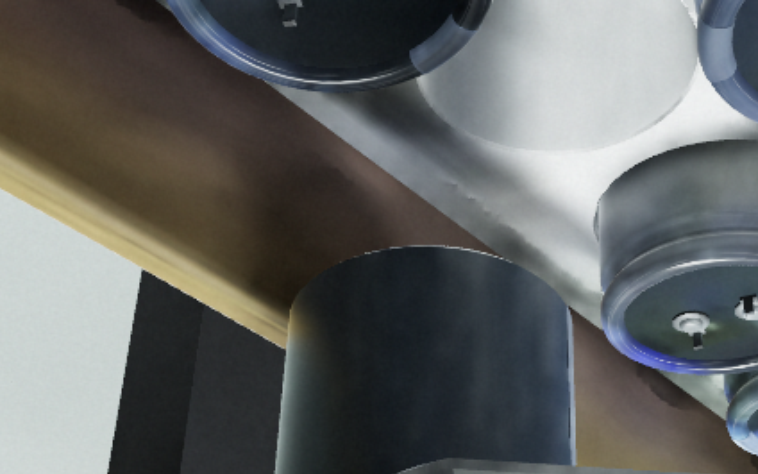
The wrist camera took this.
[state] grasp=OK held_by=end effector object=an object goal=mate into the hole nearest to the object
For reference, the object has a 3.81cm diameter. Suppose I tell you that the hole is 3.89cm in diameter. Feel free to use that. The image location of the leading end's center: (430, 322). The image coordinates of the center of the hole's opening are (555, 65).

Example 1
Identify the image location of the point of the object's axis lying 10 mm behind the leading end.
(428, 386)

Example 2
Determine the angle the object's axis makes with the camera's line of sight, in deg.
58°

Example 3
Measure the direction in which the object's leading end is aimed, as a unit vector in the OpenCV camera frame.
[0.04, -0.89, 0.46]

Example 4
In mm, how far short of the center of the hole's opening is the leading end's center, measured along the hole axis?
36.7 mm

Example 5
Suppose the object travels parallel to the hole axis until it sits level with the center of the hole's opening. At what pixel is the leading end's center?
(440, 109)

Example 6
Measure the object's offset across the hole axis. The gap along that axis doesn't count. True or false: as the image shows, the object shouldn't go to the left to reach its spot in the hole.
True

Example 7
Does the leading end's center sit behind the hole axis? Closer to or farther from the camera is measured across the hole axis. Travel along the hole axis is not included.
Yes

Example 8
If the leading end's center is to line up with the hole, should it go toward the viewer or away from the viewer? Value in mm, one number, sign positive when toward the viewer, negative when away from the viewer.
9.6

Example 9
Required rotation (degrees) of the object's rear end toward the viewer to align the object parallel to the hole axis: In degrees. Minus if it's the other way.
-1
